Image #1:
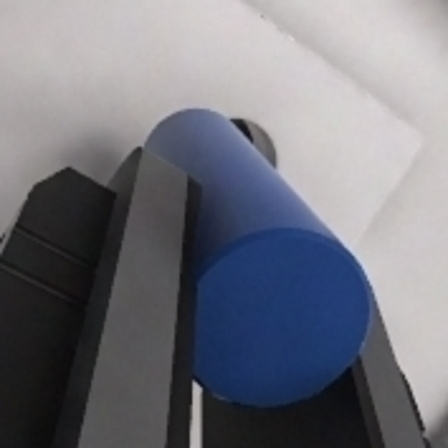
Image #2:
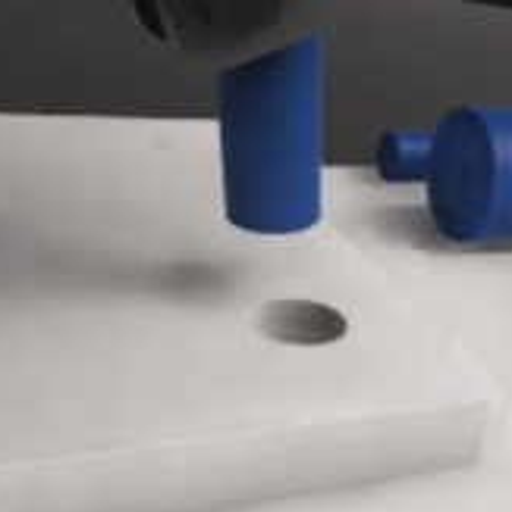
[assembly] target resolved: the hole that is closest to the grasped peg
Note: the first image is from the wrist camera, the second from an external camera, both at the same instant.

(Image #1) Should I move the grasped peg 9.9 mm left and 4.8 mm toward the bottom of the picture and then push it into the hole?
Not yet. That move goes the wrong way. Tilt the grasped peg's rear end 5.0° right and 2.4° toward the top of the picture, pivoting on its leading end. Shift the grasped peg 9.9 mm right and 4.8 mm toward the bottom of the picture. Then push it straight in.
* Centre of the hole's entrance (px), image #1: (231, 166)
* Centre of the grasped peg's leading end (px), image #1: (194, 160)
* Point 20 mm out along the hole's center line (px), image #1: (267, 197)
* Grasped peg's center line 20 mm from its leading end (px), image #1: (216, 203)
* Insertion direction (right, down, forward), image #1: [-0.23, -0.29, 0.93]
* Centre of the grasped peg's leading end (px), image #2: (273, 218)
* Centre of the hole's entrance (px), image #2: (297, 320)
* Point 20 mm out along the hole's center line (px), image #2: (307, 206)
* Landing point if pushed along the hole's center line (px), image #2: (268, 293)
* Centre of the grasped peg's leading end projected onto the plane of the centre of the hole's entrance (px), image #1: (177, 142)

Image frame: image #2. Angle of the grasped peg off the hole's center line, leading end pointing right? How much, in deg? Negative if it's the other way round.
+5.5

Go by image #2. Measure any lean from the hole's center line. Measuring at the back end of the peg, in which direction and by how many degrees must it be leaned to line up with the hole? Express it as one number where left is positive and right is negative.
-5.5°
